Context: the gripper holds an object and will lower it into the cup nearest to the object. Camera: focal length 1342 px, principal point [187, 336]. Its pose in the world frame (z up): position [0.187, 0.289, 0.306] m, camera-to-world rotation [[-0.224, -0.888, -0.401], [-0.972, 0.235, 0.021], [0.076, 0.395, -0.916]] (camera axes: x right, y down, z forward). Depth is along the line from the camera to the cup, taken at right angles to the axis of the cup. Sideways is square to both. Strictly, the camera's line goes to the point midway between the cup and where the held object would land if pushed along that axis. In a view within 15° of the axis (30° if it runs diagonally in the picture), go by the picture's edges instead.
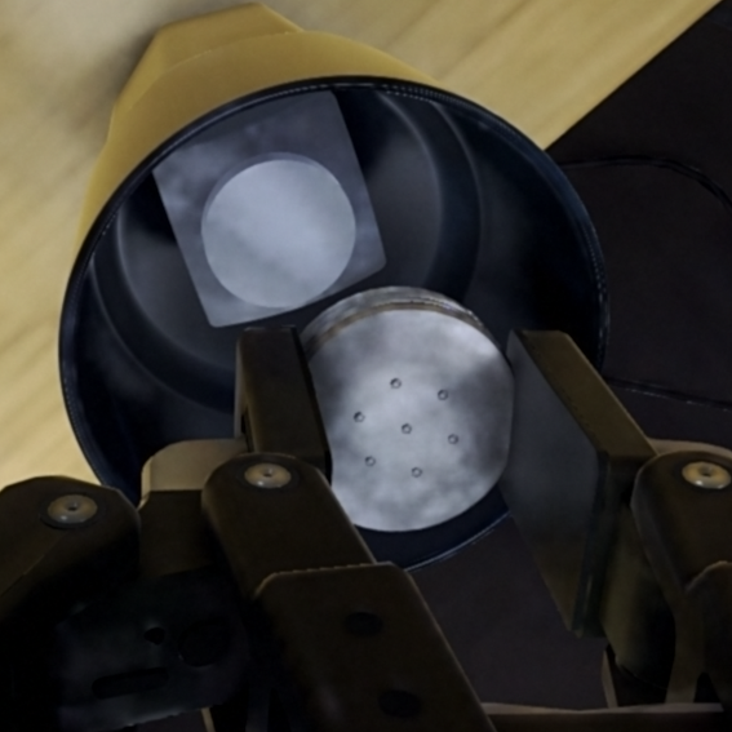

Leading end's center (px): [391, 399]
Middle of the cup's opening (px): [337, 353]
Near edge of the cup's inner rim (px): [227, 119]
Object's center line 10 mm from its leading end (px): [406, 426]
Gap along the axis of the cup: 11.8 mm
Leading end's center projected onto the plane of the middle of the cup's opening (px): [373, 362]
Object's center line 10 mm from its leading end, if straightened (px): [408, 434]

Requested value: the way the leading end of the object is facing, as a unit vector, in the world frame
[-0.11, -0.02, -0.99]

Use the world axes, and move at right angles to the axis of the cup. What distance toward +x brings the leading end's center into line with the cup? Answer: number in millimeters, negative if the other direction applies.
2.6

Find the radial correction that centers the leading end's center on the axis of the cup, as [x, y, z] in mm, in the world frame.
[2.6, 4.6, 0.0]

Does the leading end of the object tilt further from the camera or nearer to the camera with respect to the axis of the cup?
Further

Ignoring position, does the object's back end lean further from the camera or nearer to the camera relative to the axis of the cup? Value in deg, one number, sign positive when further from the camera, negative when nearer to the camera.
-6

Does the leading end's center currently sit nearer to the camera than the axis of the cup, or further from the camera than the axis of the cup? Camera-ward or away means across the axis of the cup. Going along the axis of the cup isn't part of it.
Further

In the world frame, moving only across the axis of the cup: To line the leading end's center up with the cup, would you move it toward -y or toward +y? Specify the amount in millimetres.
4.6 mm +y
